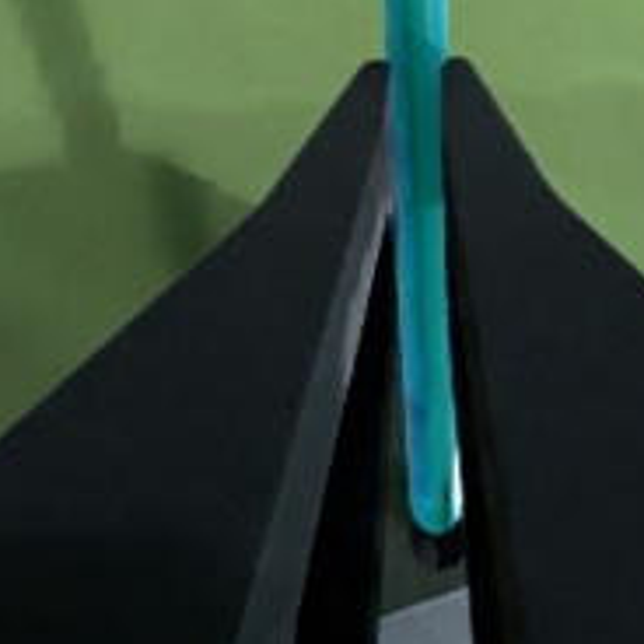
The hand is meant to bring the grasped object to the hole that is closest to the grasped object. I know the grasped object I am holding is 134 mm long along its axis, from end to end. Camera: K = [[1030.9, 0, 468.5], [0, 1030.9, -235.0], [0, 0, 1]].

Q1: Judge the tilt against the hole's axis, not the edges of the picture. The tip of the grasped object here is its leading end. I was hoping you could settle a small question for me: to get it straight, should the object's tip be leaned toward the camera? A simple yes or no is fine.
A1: Yes

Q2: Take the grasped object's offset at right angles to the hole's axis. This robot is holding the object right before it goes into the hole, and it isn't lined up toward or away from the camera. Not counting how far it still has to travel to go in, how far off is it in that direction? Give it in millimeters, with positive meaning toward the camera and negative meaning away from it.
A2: -2 mm
